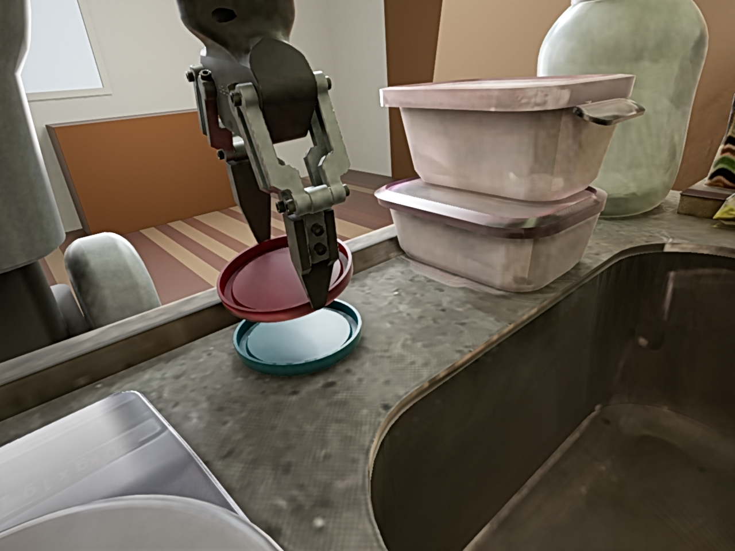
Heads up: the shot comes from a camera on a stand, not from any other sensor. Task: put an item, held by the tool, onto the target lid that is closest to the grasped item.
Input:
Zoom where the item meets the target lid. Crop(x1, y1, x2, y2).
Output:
crop(180, 180, 400, 400)
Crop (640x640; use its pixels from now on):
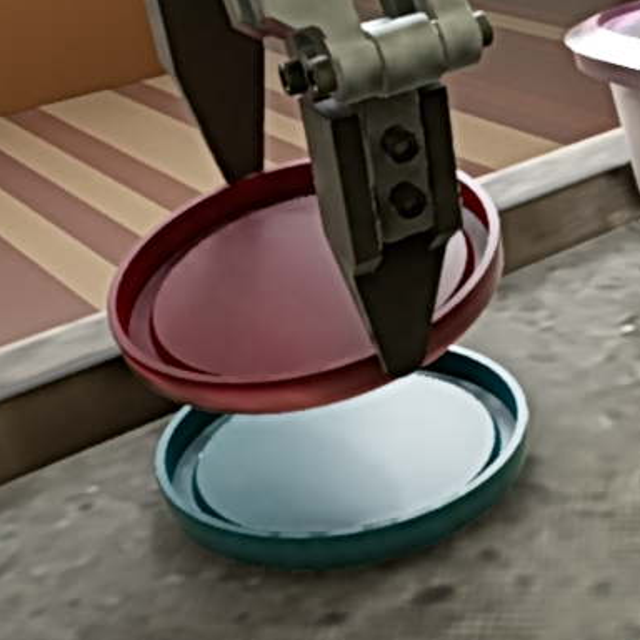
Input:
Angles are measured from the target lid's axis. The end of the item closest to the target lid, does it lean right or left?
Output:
It leans right.
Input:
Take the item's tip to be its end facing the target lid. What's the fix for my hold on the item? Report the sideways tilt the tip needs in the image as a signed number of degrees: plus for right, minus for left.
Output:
-6°
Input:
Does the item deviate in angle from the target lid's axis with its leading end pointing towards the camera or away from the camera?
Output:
Away
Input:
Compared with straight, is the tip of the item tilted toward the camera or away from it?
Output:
The tip is tilted 9° away from the camera.
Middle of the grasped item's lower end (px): (314, 288)
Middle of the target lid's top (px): (343, 424)
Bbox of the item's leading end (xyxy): [123, 186, 502, 418]
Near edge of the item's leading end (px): (336, 406)
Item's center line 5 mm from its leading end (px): (308, 269)
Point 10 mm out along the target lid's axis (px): (337, 385)
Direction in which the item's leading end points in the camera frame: [0.14, 0.81, 0.57]
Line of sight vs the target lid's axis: 59°
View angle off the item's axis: 57°
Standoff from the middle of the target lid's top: 33.5 mm
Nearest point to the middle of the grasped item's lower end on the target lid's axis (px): (322, 288)
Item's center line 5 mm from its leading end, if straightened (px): (310, 266)
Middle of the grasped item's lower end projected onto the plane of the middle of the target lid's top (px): (336, 425)
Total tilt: 11°
